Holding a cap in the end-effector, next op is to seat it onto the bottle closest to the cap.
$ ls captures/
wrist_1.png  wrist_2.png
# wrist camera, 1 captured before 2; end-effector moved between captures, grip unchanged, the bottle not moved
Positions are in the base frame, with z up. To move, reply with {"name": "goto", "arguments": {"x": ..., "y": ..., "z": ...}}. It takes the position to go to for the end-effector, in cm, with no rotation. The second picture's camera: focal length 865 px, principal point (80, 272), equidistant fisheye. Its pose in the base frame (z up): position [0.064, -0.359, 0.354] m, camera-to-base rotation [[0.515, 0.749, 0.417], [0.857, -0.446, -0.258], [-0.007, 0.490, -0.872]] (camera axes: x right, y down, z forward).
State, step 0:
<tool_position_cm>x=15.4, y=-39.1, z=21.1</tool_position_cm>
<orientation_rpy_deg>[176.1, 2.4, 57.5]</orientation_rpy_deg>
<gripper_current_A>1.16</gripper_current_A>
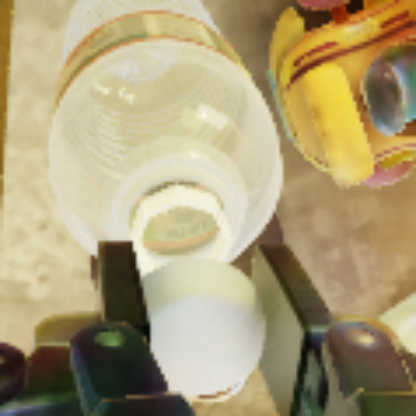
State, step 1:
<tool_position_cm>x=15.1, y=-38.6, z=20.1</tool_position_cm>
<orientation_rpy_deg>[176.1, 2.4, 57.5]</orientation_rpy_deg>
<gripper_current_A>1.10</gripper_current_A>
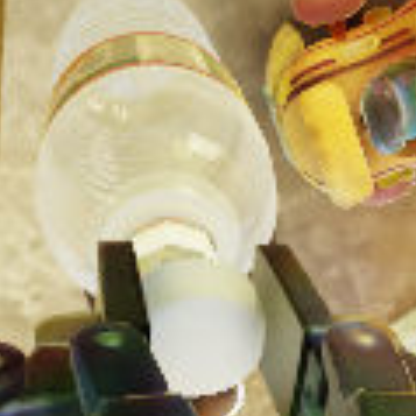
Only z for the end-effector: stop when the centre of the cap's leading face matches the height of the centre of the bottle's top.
{"name": "goto", "arguments": {"x": 15.1, "y": -38.6, "z": 18.8}}

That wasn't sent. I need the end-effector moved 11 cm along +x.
{"name": "goto", "arguments": {"x": 26.1, "y": -38.6, "z": 20.1}}
